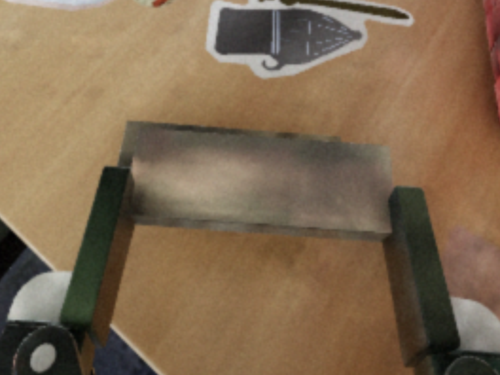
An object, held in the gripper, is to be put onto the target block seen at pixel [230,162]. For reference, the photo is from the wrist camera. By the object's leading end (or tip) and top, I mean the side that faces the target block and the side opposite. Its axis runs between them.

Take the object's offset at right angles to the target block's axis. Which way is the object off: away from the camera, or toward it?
toward
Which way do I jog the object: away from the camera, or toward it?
away
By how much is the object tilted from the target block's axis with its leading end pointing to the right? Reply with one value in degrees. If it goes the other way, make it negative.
0
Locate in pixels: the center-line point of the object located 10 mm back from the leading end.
[261, 182]
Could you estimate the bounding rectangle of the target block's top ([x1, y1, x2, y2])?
[109, 118, 345, 211]
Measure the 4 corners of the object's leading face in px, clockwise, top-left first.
[145, 143], [377, 159], [385, 243], [131, 224]
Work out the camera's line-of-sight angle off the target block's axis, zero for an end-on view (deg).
17
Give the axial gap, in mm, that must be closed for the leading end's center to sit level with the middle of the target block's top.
7 mm
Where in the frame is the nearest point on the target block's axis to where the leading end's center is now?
[230, 155]
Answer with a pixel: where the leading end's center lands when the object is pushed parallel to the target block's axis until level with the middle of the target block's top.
[258, 196]
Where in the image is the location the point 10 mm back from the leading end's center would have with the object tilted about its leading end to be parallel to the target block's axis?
[261, 181]
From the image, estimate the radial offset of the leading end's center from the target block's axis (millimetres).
14
